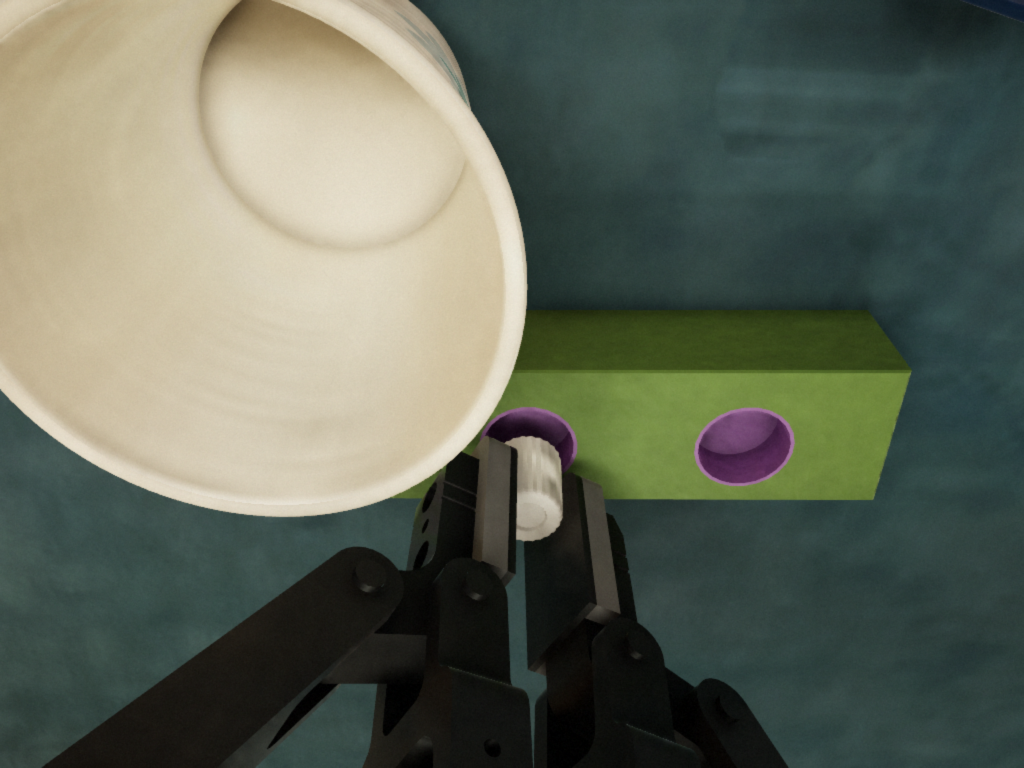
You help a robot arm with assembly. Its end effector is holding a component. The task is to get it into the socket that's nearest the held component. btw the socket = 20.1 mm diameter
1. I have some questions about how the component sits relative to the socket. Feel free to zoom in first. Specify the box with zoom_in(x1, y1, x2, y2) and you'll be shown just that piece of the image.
zoom_in(420, 370, 580, 530)
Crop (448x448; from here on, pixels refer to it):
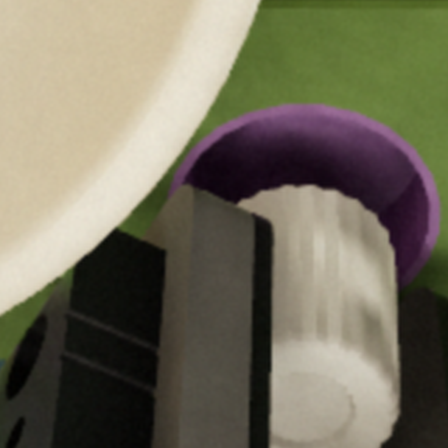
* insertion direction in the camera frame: [0.02, -0.54, 0.84]
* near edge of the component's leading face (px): (299, 181)
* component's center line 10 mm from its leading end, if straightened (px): (298, 341)
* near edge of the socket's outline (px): (303, 112)
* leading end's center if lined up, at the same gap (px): (303, 237)

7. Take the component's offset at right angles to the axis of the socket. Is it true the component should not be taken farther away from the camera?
Yes

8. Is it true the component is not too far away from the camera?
No
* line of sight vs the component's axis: 38°

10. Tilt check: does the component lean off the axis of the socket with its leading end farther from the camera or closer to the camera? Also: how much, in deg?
0°
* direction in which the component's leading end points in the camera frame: [0.00, -0.55, 0.84]
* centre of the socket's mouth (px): (303, 217)
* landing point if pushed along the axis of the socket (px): (299, 238)
